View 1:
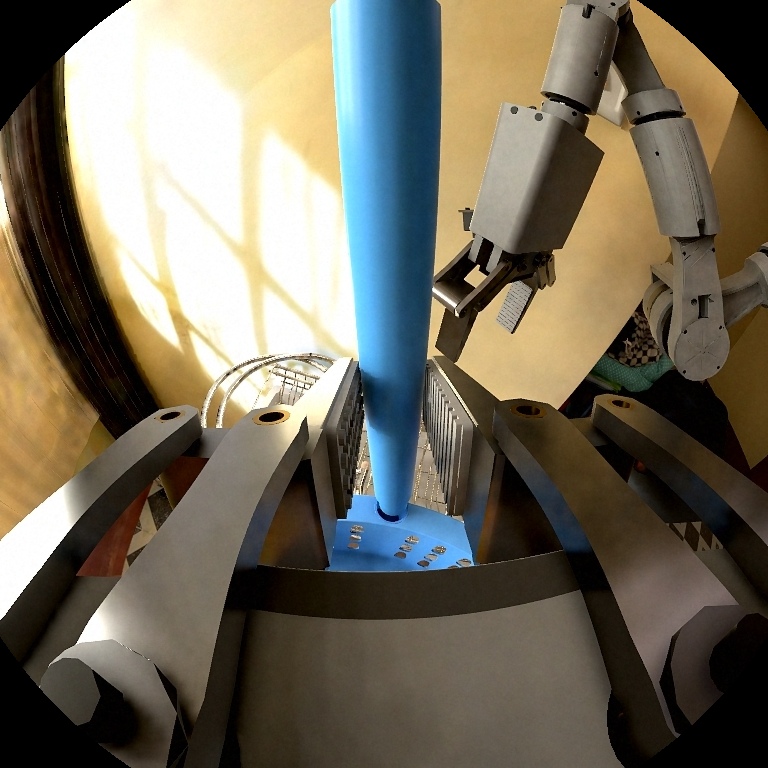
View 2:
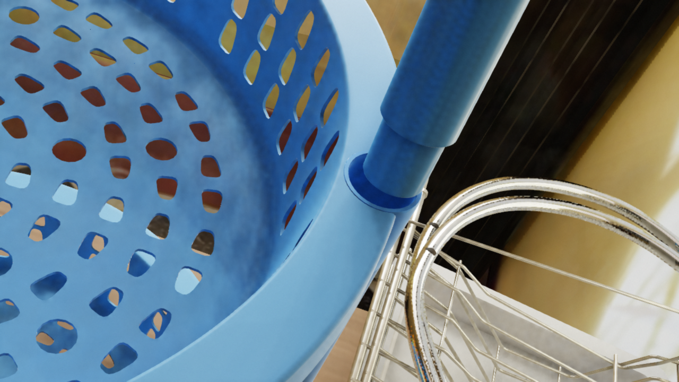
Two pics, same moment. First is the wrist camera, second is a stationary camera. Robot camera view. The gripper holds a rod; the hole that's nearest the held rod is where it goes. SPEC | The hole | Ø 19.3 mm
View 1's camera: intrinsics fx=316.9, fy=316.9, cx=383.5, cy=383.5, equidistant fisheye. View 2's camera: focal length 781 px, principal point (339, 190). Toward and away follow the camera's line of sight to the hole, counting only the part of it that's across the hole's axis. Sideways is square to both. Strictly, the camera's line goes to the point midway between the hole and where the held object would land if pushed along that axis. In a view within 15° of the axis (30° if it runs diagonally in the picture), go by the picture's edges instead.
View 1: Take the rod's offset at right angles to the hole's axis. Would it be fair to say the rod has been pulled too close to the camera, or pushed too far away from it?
pushed
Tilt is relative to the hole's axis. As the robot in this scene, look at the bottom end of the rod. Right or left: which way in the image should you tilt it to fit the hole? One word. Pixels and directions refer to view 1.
left
